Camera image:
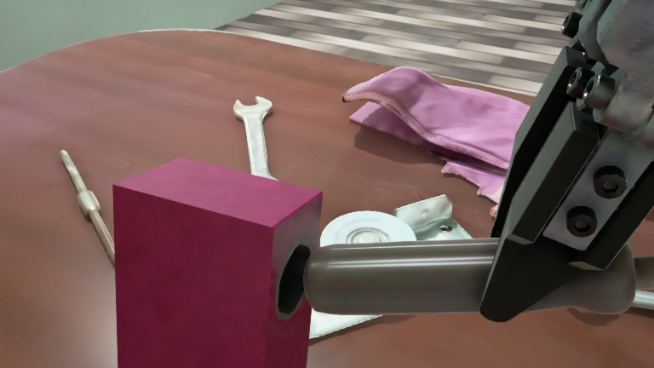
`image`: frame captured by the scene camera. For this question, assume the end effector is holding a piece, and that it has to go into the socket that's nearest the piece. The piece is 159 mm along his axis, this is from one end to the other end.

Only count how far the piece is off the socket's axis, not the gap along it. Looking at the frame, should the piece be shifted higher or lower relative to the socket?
Lower

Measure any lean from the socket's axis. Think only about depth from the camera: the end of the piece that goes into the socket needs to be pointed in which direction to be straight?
Toward the camera

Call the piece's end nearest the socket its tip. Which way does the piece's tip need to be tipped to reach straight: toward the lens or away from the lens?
Toward the lens, by 4°.

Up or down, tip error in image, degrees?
Down 16°

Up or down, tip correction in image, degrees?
Up 16°

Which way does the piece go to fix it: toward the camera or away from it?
Away from the camera, 3.7 mm.
